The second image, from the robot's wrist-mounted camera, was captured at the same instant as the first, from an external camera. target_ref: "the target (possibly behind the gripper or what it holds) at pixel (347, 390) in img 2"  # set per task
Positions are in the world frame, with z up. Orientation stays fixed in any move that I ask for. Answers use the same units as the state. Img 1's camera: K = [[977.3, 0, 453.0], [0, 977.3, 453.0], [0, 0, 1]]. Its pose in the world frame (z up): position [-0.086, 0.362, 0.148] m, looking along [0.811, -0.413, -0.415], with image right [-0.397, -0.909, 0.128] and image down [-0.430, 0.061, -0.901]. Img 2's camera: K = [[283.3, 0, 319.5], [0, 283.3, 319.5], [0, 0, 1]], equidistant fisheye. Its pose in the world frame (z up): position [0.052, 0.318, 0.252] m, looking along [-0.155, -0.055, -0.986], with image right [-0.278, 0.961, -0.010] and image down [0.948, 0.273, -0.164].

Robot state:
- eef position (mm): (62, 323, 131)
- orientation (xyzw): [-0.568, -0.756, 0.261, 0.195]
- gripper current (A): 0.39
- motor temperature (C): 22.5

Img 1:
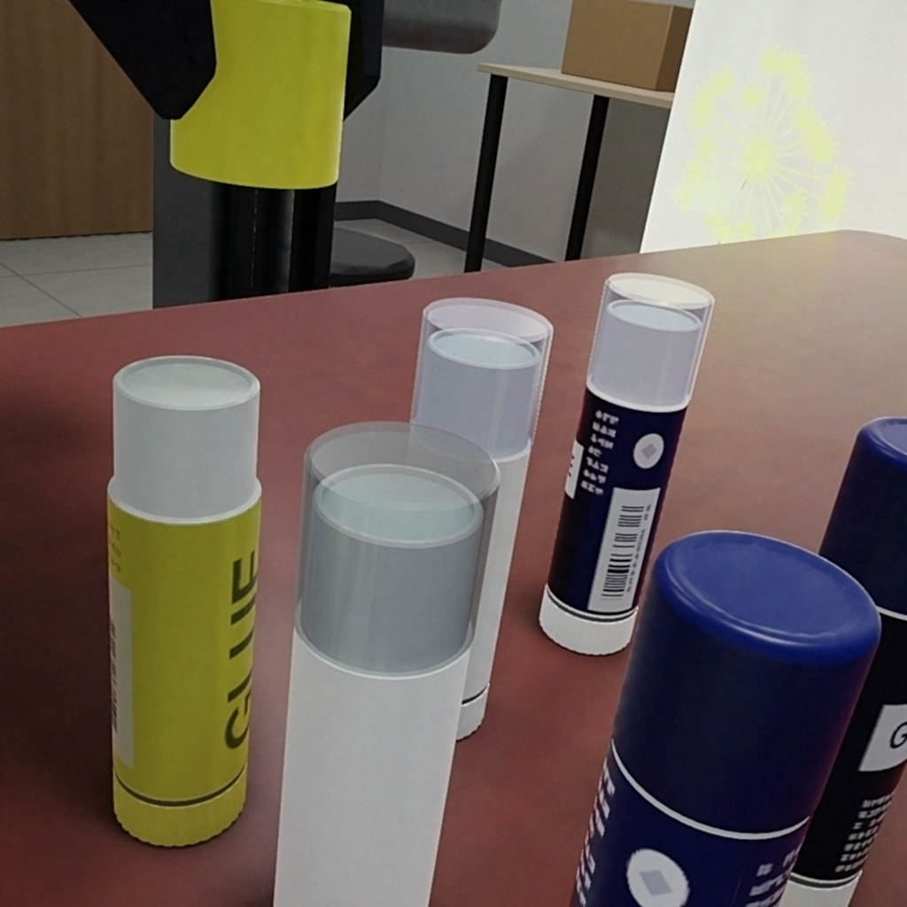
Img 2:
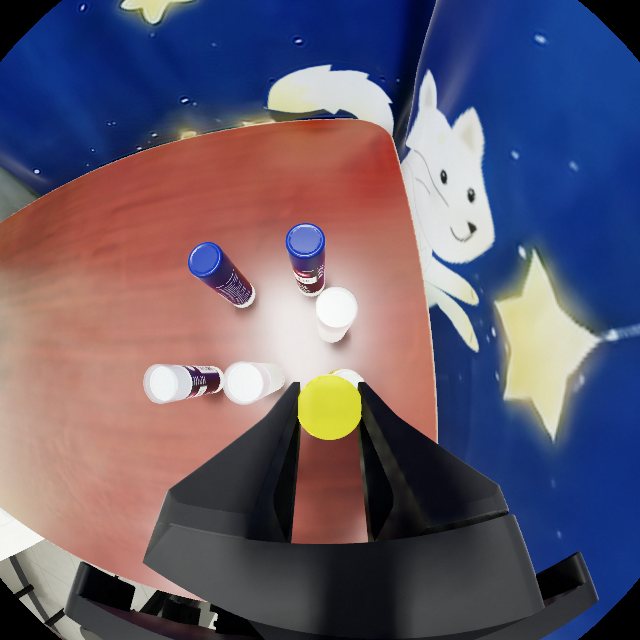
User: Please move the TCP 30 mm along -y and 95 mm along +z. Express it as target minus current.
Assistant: (0, -30, 95)
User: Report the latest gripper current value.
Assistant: 0.39 A
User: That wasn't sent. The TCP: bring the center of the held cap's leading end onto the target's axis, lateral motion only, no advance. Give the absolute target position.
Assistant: (57, 334, 131)
